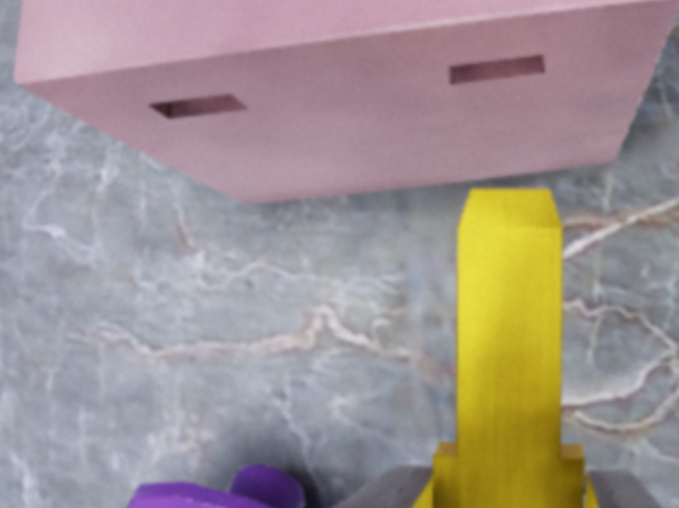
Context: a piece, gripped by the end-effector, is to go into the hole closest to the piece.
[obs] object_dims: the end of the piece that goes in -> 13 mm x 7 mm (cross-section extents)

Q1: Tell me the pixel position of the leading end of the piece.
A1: [510, 189]
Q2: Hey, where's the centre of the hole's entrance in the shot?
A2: [496, 69]
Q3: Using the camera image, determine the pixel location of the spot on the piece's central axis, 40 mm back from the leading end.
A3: [509, 491]
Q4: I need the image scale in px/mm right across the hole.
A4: 7.2
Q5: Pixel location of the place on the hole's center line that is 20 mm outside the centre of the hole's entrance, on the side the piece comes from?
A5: [513, 211]
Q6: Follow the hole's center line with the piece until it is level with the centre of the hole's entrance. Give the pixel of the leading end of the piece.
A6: [494, 60]
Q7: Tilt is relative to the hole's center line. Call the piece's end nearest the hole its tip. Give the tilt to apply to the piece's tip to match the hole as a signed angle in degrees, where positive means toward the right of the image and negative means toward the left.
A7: -8°
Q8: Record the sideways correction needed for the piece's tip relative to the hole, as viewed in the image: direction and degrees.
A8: Left, 8°
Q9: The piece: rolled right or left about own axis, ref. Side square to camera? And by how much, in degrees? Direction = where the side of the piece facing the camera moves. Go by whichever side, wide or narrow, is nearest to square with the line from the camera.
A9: left, 2 deg
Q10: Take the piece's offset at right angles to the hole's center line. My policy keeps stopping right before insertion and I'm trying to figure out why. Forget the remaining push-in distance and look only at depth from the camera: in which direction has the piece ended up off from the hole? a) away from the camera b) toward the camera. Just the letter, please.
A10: b
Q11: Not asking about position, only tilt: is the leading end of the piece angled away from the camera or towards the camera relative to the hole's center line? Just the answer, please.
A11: towards
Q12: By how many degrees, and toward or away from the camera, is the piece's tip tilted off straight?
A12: 8 degrees, toward the camera.
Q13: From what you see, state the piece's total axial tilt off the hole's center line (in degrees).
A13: 11 deg
